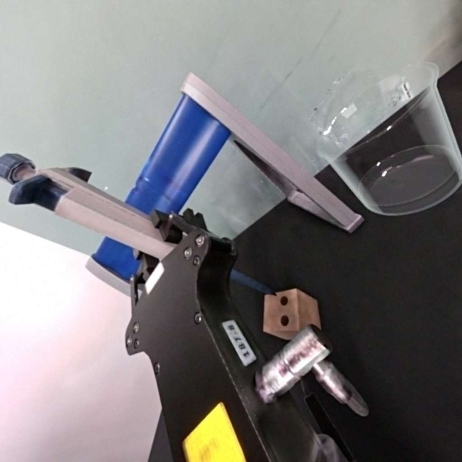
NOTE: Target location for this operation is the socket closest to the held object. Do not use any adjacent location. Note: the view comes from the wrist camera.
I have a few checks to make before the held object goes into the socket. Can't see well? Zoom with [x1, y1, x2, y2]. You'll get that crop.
[220, 240, 320, 340]
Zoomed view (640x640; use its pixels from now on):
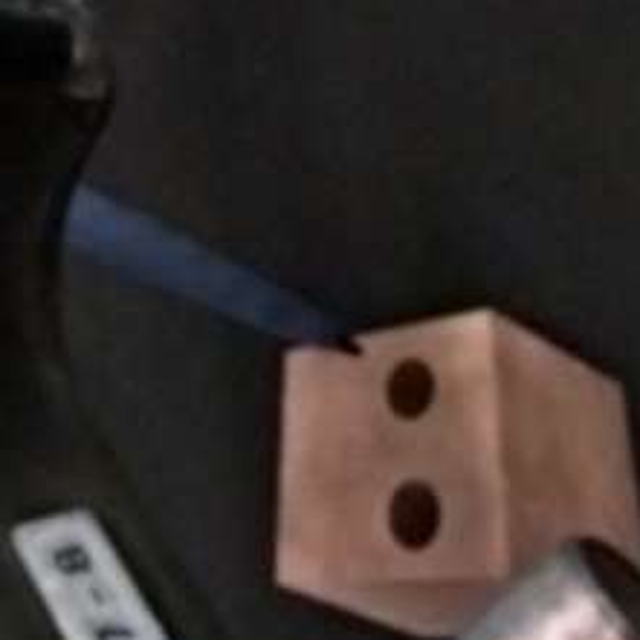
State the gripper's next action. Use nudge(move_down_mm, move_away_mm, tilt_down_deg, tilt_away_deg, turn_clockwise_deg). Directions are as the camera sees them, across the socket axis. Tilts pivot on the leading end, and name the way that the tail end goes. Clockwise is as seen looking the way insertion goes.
nudge(1.8, 4.0, -1, 1, 0)
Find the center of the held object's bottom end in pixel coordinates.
(358, 351)
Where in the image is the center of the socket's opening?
(410, 388)
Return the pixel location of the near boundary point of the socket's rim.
(433, 400)
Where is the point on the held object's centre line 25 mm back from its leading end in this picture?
(265, 306)
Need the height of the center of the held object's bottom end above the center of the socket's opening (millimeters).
20.5
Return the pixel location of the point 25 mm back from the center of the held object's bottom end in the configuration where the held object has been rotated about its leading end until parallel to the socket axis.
(265, 303)
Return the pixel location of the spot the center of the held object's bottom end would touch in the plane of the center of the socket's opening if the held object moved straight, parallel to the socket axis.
(428, 387)
